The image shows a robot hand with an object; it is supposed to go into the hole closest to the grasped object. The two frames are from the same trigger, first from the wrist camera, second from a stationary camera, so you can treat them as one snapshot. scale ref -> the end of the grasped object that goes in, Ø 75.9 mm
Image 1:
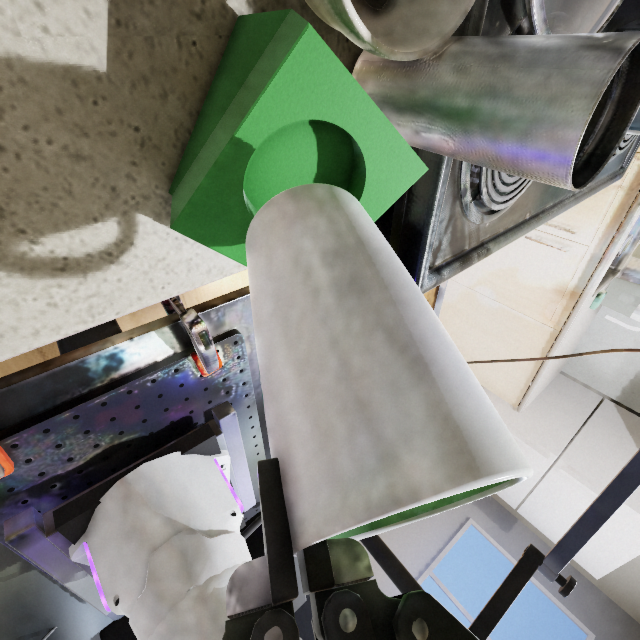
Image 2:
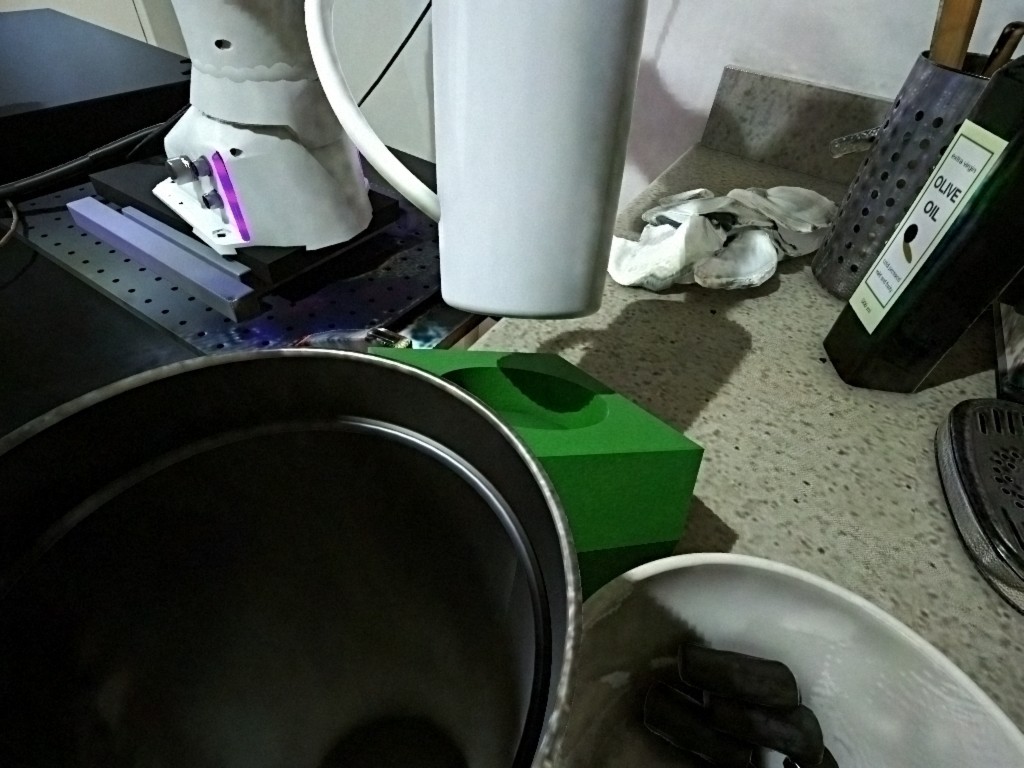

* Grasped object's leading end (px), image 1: (306, 237)
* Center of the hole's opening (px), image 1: (306, 188)
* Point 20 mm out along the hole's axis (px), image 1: (313, 204)
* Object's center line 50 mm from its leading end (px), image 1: (329, 300)
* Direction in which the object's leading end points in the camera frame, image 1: [-0.26, -0.78, 0.57]
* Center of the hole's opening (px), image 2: (521, 393)
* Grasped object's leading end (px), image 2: (521, 306)
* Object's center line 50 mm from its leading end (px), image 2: (528, 189)
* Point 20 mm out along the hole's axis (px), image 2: (528, 351)
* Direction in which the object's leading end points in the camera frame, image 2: [-0.06, 0.96, 0.29]
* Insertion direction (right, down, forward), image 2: [-0.14, 0.94, 0.30]
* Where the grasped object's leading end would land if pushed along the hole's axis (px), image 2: (510, 384)
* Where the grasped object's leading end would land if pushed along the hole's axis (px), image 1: (293, 204)
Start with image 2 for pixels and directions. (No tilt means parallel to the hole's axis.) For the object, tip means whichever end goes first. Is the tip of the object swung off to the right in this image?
Yes.
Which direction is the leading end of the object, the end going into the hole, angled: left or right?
right
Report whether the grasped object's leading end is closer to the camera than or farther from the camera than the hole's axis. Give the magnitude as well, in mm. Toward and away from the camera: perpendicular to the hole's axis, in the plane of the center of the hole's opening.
Farther, 12 mm
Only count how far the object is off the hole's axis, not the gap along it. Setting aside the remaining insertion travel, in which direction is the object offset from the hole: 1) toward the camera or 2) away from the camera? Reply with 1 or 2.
2
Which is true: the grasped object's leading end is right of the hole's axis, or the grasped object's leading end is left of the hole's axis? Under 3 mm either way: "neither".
Left
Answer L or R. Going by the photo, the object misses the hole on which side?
L
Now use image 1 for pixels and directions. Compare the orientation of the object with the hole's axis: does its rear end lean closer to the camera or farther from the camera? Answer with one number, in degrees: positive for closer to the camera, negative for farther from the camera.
-4
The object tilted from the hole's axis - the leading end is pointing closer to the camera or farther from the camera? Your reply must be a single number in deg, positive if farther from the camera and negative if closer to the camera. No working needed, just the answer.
-4
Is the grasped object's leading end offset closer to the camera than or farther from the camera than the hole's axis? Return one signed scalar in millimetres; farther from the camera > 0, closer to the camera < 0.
7
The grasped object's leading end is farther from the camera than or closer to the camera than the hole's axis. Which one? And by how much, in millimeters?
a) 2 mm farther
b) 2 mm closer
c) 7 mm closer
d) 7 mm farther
d
